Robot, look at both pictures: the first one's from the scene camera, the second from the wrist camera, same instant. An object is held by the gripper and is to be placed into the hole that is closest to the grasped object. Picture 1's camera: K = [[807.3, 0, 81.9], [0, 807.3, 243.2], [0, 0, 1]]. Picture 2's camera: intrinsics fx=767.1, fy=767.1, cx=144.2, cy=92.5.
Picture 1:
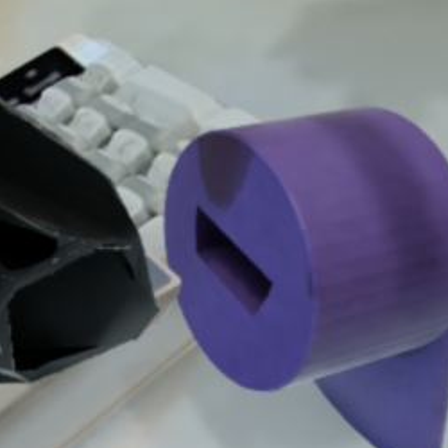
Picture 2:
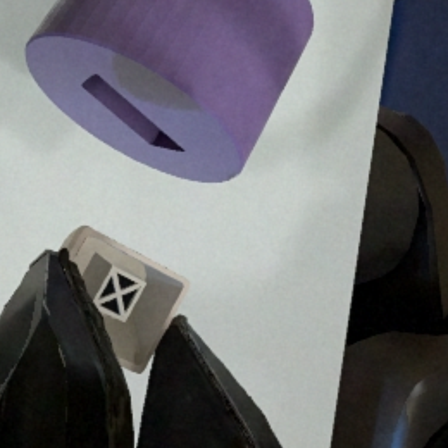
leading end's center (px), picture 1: [137, 259]
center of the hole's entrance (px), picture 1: [228, 263]
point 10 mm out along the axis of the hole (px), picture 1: [179, 274]
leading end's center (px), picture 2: [130, 247]
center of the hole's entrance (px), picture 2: [129, 115]
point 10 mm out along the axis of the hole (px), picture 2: [103, 158]
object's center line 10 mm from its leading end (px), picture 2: [101, 300]
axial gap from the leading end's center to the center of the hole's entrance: 23.3 mm
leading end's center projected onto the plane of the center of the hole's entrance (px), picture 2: [191, 136]
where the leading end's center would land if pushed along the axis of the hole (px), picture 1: [264, 231]

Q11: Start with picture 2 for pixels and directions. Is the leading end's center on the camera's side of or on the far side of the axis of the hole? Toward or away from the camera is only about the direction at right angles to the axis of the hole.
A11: camera's side

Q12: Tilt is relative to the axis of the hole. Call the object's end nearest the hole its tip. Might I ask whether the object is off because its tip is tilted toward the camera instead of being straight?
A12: Yes

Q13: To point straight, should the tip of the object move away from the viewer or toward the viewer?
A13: away

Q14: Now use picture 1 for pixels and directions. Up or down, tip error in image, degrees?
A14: Up 14.0°
